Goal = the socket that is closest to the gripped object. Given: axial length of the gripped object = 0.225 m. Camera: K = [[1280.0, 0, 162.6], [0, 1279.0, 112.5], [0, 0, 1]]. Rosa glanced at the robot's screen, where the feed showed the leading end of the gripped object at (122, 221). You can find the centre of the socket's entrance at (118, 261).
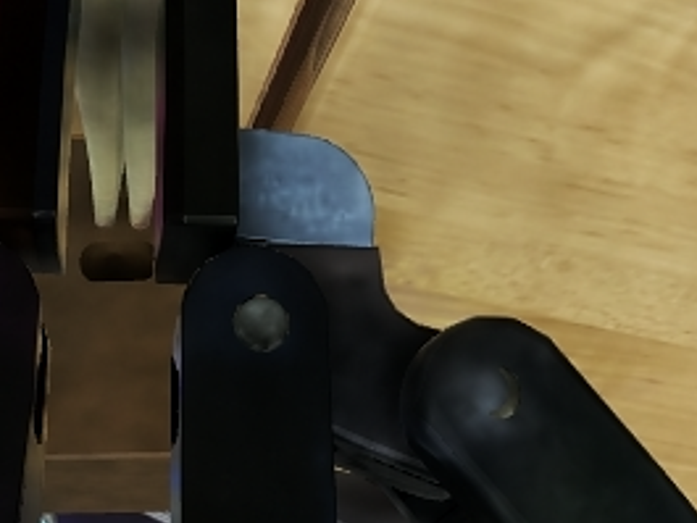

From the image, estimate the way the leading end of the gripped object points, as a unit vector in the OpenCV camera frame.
[-0.03, 0.28, 0.96]
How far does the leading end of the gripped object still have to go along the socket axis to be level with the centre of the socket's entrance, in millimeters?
1.6 mm
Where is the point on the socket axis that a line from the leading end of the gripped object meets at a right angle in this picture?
(118, 257)
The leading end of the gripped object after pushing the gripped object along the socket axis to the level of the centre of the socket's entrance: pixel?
(123, 225)
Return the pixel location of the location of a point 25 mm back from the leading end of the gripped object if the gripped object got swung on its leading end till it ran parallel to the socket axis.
(112, 154)
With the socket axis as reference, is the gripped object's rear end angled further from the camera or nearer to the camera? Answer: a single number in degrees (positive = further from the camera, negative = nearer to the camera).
-18
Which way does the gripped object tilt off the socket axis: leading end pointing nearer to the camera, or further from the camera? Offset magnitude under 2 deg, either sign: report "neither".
Further
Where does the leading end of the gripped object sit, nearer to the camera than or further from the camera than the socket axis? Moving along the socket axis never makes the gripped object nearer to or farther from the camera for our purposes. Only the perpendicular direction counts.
Further
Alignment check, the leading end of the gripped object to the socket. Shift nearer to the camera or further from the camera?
Nearer
